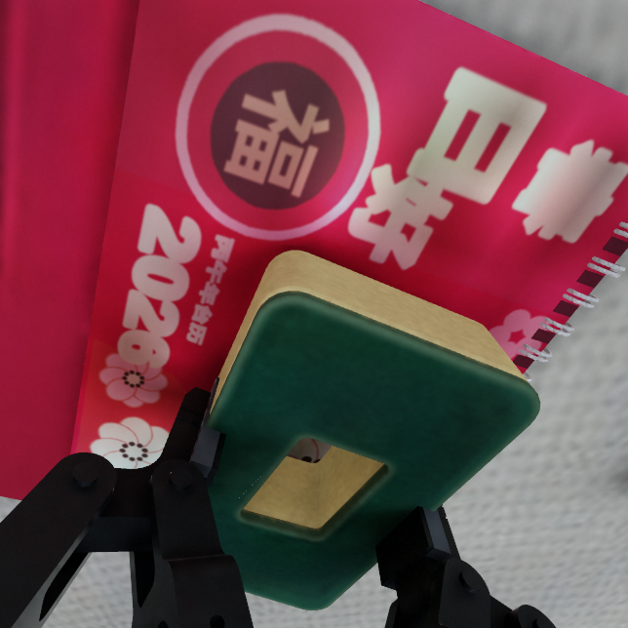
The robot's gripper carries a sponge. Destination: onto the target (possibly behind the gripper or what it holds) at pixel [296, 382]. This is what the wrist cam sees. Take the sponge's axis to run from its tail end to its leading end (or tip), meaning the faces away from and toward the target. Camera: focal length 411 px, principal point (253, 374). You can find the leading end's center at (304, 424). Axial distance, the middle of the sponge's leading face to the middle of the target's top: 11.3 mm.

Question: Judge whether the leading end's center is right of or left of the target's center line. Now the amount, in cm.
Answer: 0.0 cm
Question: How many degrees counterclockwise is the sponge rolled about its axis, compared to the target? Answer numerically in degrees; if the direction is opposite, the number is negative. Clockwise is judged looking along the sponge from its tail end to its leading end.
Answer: -4
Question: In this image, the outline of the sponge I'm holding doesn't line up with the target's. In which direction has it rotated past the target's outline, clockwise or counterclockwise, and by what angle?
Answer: Clockwise, 4°.
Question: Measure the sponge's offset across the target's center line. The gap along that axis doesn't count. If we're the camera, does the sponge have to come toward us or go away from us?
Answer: toward us
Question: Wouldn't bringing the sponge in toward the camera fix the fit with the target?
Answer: Yes
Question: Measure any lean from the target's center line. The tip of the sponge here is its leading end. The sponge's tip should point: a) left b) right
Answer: a
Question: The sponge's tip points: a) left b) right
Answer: b
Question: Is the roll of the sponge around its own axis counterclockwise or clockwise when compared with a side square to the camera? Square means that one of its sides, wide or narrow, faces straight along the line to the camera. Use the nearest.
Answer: Clockwise
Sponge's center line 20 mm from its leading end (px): (304, 466)
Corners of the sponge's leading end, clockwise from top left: (281, 232), (500, 331), (317, 539), (169, 488)
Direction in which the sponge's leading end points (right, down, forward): [0.10, -0.56, 0.82]
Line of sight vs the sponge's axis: 41°
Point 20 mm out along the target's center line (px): (301, 417)
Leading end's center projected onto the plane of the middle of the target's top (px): (301, 404)
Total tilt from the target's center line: 6°
